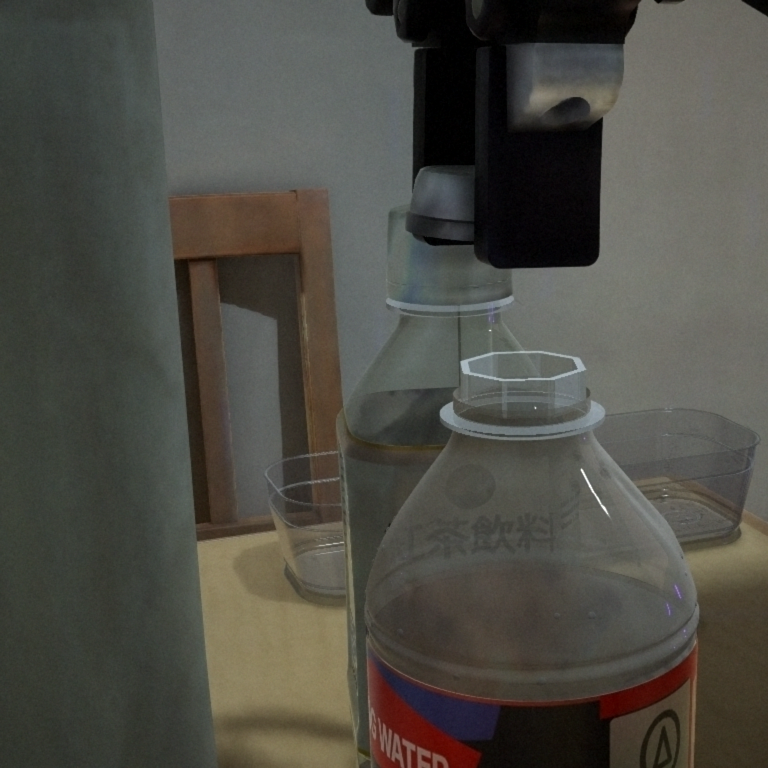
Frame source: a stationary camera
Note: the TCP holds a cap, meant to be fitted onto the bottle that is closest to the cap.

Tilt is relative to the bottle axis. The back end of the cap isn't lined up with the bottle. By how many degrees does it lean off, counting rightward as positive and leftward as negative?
+4°
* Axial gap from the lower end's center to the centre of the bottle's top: 24.9 mm
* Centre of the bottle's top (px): [522, 365]

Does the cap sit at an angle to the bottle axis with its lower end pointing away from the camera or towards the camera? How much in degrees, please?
2 degrees towards

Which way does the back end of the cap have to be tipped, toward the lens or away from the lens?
Toward the lens
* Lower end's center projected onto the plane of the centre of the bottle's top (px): [486, 362]
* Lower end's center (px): [484, 233]
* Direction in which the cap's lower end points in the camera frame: [-0.04, 0.98, 0.22]

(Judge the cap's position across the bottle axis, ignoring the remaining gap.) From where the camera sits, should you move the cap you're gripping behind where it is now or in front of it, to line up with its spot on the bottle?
In front
